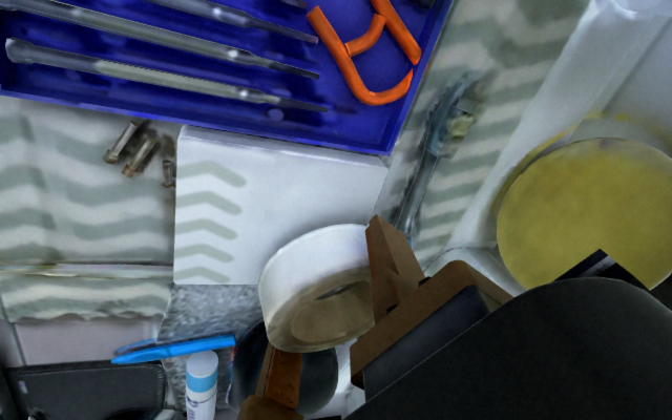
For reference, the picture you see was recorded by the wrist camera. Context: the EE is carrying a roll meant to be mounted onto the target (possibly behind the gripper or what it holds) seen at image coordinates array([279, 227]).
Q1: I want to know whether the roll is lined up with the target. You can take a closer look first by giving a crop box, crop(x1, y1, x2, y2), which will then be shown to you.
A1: crop(120, 10, 530, 420)
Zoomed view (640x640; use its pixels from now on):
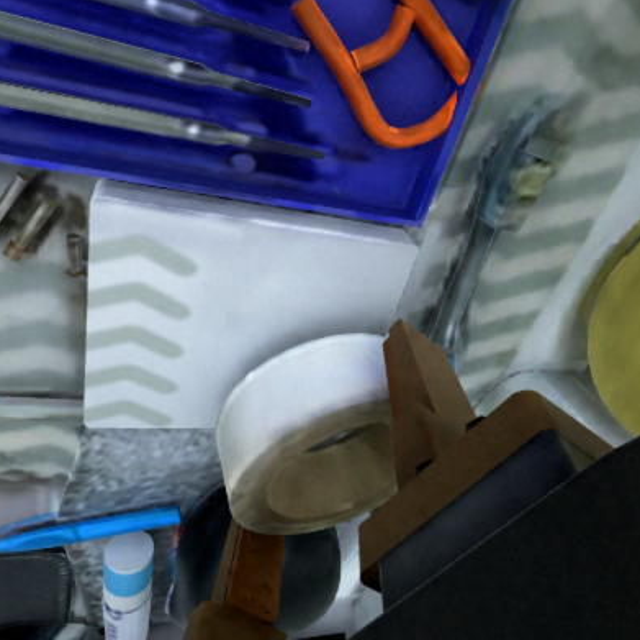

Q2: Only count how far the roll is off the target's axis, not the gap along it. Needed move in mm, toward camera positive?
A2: 16.6 mm

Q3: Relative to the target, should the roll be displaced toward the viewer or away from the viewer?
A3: Toward the viewer

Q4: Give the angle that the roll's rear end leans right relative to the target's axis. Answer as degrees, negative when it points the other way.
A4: 4

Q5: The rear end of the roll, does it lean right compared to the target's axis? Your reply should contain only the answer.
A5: yes

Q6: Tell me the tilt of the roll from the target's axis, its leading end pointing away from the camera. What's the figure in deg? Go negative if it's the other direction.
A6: -9

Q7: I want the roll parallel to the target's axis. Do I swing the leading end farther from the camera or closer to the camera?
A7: farther
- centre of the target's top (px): (249, 339)
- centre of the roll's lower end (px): (320, 408)
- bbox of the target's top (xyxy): [81, 194, 423, 430]
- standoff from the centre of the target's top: 14.0 mm
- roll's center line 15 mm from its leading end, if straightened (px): (334, 454)
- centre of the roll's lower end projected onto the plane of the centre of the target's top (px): (308, 372)
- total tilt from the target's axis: 10°
